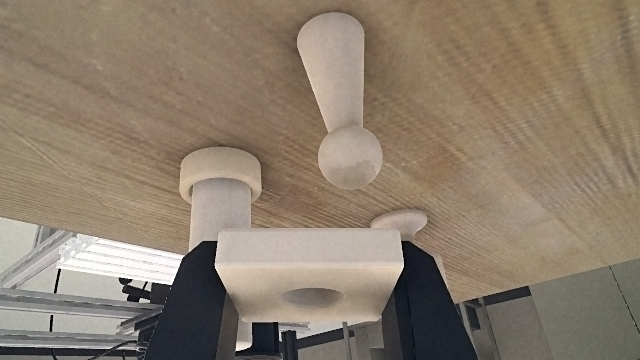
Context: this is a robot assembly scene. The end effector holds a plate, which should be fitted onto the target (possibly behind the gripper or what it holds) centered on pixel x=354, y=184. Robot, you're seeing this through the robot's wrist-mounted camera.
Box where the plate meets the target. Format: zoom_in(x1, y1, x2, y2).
zoom_in(160, 40, 480, 360)
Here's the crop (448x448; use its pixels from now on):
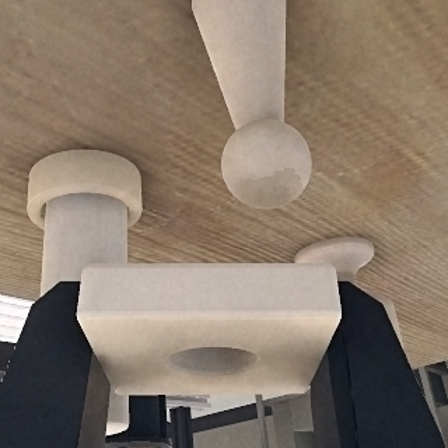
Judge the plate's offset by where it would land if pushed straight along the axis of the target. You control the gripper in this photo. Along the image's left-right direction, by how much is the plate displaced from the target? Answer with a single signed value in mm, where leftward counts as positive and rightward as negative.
+15.6 mm
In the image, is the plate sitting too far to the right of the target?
No
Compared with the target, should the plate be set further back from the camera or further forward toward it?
Further forward
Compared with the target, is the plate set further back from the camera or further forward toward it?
Further back
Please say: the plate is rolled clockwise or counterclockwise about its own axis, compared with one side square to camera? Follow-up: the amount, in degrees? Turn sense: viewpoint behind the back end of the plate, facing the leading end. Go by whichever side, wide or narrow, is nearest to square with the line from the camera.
0°
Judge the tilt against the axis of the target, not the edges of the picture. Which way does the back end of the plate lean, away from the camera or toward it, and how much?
Toward the camera, 5 degrees.
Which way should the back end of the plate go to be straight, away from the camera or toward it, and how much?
Away from the camera, 5 degrees.
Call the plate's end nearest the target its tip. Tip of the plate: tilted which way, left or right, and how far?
5° to the right
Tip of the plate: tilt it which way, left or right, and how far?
5° to the left
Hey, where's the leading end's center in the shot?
(210, 312)
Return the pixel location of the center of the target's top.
(272, 202)
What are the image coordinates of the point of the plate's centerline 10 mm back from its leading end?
(210, 361)
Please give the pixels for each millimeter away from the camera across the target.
2.2
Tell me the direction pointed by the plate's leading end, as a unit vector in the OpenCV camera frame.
[-0.02, -0.83, 0.55]
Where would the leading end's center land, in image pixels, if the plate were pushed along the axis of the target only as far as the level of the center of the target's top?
(201, 217)
